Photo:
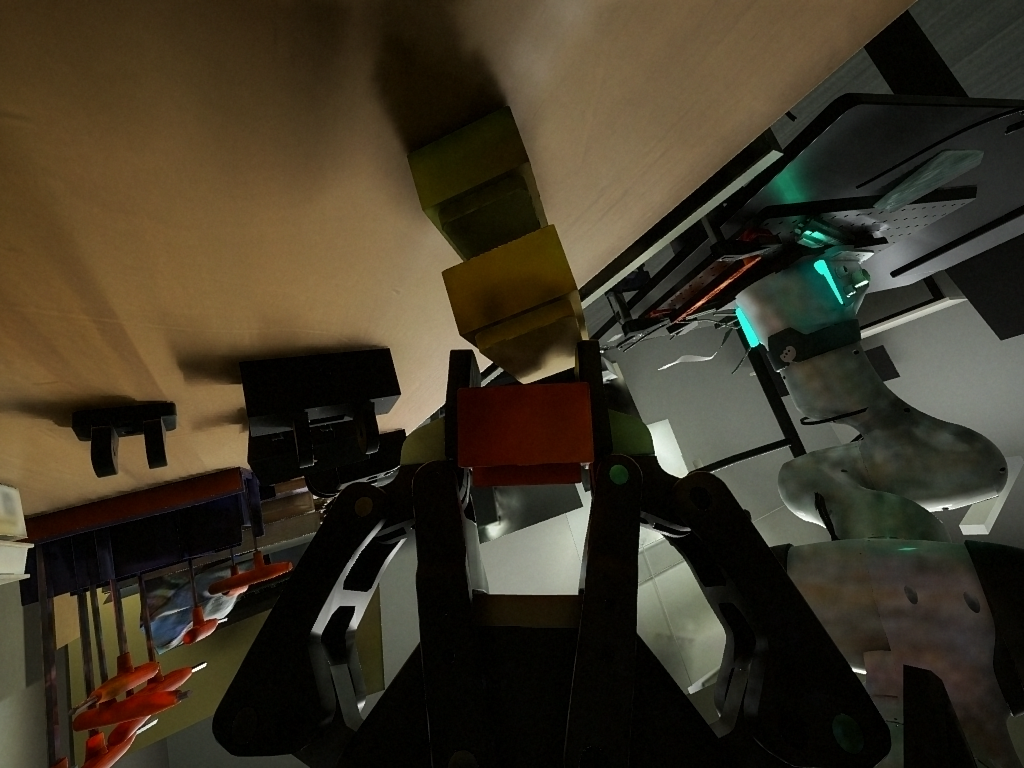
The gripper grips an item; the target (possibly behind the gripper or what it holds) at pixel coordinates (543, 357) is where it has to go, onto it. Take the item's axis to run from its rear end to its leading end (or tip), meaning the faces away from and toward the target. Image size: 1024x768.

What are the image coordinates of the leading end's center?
(526, 406)
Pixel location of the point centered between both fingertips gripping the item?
(525, 358)
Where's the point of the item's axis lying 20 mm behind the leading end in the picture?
(529, 471)
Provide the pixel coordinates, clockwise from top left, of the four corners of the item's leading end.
(457, 387), (589, 381), (570, 418), (488, 421)
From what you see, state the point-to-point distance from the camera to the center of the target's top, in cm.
13.3 cm
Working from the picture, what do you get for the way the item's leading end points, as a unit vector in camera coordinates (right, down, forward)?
[-0.03, -0.97, 0.22]
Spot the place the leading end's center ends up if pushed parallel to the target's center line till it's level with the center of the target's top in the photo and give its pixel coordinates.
(514, 368)
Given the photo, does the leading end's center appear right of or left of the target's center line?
Left
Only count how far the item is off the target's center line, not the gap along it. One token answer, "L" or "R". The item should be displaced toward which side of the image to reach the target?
R
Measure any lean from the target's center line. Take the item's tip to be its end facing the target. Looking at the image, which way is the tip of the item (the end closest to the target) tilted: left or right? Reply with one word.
right
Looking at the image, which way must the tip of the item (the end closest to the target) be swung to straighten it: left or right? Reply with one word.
left
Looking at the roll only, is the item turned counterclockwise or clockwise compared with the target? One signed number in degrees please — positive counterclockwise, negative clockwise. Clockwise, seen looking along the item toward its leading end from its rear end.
-11
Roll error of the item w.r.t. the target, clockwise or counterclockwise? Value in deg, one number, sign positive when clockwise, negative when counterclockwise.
+11
